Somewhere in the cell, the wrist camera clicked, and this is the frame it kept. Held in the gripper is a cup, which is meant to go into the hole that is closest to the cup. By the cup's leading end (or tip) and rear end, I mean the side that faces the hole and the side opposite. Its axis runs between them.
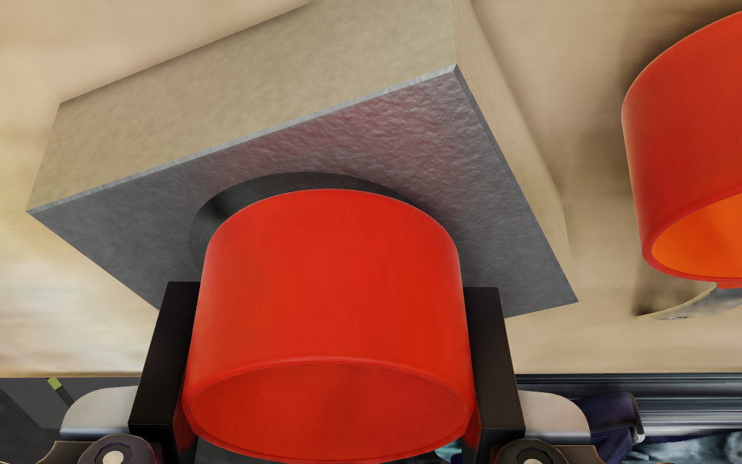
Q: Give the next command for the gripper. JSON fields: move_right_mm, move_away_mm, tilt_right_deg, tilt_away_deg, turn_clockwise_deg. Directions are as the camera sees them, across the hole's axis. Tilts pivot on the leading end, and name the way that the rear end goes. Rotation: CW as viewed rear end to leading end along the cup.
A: {"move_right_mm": -3.8, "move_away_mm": 4.5, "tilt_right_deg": -1, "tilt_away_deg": -3, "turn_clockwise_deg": 0}
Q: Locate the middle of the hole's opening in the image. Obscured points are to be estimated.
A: (314, 252)
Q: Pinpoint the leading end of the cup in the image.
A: (333, 255)
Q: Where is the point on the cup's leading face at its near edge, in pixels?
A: (337, 182)
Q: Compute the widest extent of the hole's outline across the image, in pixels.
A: 252 px
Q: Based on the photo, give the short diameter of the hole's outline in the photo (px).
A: 144 px
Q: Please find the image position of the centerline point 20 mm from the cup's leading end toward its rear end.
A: (331, 344)
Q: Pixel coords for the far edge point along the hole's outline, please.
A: (312, 316)
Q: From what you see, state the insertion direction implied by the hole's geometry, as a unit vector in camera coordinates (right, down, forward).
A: [0.00, -0.81, 0.59]
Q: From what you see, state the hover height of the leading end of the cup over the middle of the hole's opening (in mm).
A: 4 mm
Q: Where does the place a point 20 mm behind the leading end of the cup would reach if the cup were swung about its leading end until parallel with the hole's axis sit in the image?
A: (329, 342)
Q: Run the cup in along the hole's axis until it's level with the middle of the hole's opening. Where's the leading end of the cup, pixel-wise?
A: (333, 241)
